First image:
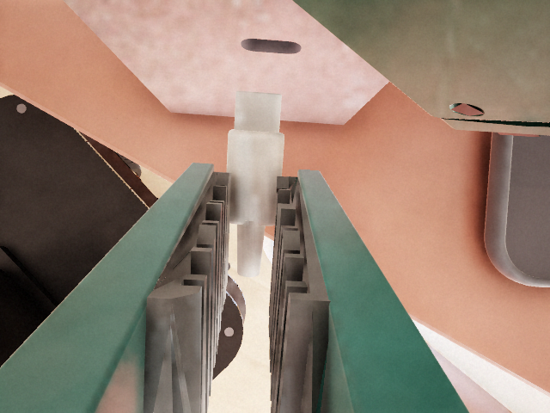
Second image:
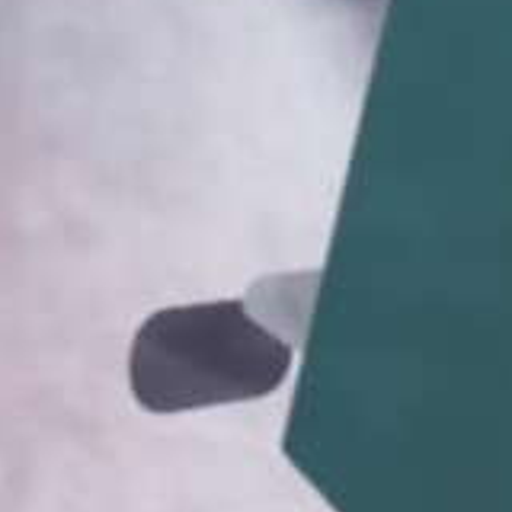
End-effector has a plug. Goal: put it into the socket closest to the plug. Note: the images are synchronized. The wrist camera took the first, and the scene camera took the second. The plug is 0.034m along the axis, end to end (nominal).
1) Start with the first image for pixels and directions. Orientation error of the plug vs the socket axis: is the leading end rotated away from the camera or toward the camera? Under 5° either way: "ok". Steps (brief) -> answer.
If it were straight, the plug would be seen about 75° from end-on
It's seen about 87° from end-on
Its rear end leans 87 - 75 = 12° away from the camera, so its leading end points toward the camera
Answer: toward

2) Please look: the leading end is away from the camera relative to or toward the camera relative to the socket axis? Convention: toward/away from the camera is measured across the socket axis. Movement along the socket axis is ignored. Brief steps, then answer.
The first image: leading end at (258, 92), socket at (271, 46)
The second image: leading end at (307, 288), socket at (214, 354)
Let g be the gap along the axis, d the offset away from the first image's camera, and s the offset to the right in the first image
s ≈ -1.7 mm
In the first image it looks 7.8 mm out along the axis: 0.93 g + 0.36 d = 7.8
In the second image it looks -4.9 mm across the axis (down is positive): 0.9 d - 0.44 s = -4.9
Solving: g = 10.8 mm, d = -6.3 mm
Answer: toward
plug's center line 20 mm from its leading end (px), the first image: (252, 201)
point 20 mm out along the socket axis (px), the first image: (264, 149)
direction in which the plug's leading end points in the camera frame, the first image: [0.07, -0.98, -0.21]
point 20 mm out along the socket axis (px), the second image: (458, 457)
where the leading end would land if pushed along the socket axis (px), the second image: (192, 253)
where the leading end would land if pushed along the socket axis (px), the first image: (262, 32)

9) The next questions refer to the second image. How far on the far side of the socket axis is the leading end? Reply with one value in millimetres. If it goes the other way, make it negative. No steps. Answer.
-4.0

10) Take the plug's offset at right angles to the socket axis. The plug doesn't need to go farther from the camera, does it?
Yes, it does.
